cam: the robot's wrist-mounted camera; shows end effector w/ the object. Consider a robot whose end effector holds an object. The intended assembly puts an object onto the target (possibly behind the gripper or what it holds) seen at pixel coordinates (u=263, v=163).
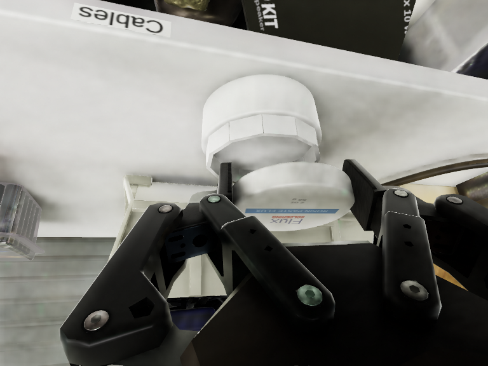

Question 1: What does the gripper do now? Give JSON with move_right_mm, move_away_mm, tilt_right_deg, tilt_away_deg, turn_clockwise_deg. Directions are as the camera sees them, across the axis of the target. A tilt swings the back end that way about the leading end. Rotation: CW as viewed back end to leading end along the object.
{"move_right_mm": -11.7, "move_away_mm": -17.3, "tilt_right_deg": 0, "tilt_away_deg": 5, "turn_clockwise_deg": 0}

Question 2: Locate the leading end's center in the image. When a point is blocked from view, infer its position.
(288, 191)

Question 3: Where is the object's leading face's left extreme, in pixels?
(230, 196)

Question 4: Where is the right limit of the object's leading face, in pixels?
(349, 185)

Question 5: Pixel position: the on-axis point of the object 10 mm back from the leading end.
(290, 208)

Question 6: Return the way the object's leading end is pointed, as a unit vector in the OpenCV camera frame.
[-0.04, -0.89, 0.46]

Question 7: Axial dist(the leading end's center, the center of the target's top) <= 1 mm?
No

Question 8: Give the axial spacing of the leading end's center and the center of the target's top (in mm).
9.6

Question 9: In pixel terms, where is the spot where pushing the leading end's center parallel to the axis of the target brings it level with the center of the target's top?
(286, 175)
